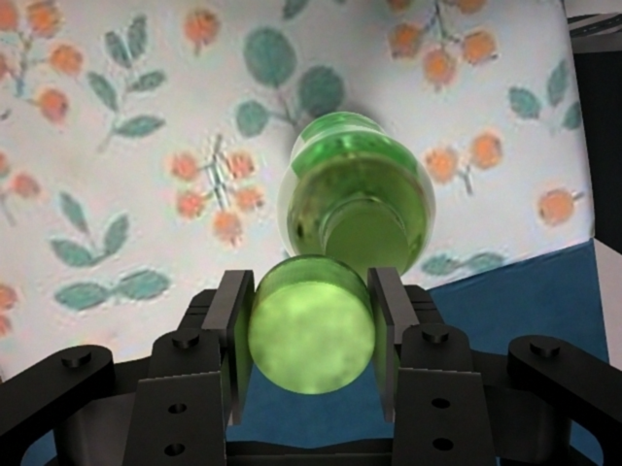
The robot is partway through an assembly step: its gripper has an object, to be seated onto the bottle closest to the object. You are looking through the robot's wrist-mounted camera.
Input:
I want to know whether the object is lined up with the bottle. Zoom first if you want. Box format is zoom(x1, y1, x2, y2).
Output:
zoom(160, 166, 460, 466)
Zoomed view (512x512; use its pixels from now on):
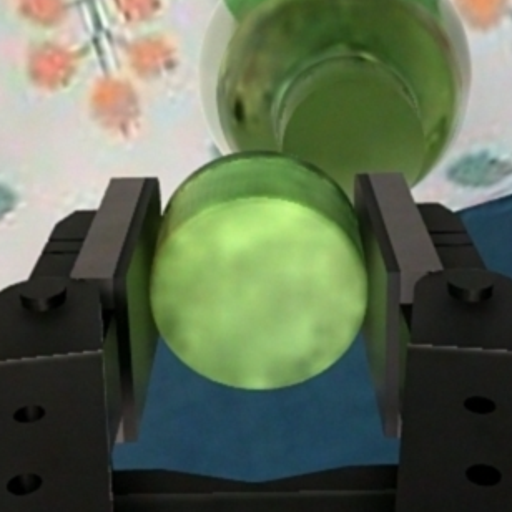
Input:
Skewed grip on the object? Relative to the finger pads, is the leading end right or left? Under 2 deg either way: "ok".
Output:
ok
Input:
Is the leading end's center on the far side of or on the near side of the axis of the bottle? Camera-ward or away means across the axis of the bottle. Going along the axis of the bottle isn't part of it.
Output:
Far side
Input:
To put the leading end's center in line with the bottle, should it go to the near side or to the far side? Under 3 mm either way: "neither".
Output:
Near side
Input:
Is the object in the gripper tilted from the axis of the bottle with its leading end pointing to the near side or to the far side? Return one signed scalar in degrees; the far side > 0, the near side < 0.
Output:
-3.0
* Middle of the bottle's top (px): (353, 148)
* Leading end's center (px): (259, 244)
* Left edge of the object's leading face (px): (158, 254)
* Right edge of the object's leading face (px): (360, 234)
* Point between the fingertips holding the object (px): (258, 252)
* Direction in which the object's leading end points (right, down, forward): [0.01, -0.31, 0.95]
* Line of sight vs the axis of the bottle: 17.5 deg
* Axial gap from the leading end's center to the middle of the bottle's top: 31 mm
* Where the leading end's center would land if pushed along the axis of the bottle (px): (261, 178)
